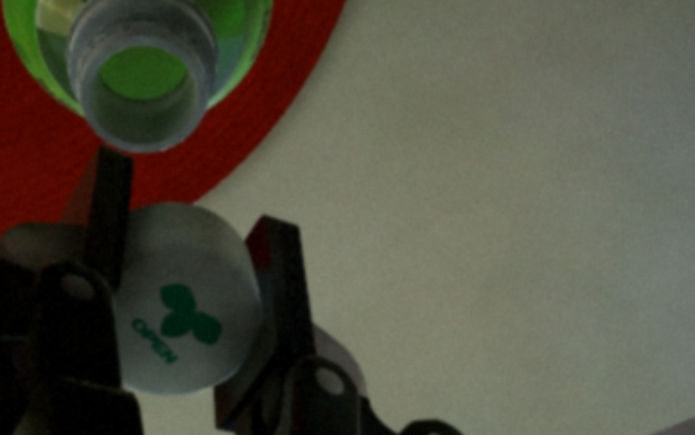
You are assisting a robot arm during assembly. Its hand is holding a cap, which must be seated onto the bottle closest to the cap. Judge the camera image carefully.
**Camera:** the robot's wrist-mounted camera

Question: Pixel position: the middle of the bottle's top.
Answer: (144, 96)
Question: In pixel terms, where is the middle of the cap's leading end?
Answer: (168, 274)
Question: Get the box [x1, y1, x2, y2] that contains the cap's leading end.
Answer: [83, 199, 251, 345]
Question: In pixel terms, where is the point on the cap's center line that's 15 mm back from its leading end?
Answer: (173, 319)
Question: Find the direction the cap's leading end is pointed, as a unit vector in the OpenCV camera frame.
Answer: [-0.10, -0.48, 0.87]
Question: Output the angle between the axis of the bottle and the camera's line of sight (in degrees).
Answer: 23.2°
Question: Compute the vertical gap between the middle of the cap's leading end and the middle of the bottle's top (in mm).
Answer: 37.5 mm
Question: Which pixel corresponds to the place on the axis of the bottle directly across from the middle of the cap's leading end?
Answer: (149, 184)
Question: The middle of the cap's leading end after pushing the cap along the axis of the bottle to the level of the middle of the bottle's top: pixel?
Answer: (160, 177)
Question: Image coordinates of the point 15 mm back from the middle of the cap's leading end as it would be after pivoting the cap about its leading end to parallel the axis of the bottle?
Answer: (172, 323)
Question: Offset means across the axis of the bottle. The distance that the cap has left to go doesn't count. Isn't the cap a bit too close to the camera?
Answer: No
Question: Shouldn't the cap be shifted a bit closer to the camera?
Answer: Yes
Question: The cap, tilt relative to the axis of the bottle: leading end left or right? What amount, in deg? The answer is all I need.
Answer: left, 1.2°
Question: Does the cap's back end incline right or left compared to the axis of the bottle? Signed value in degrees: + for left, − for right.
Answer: -1.2
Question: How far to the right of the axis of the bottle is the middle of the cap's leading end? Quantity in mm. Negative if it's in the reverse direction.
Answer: +2.0
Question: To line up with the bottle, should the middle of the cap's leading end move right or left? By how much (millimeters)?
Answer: left, 2.0 mm
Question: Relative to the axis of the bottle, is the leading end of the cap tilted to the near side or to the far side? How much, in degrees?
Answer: far side, 3.0°
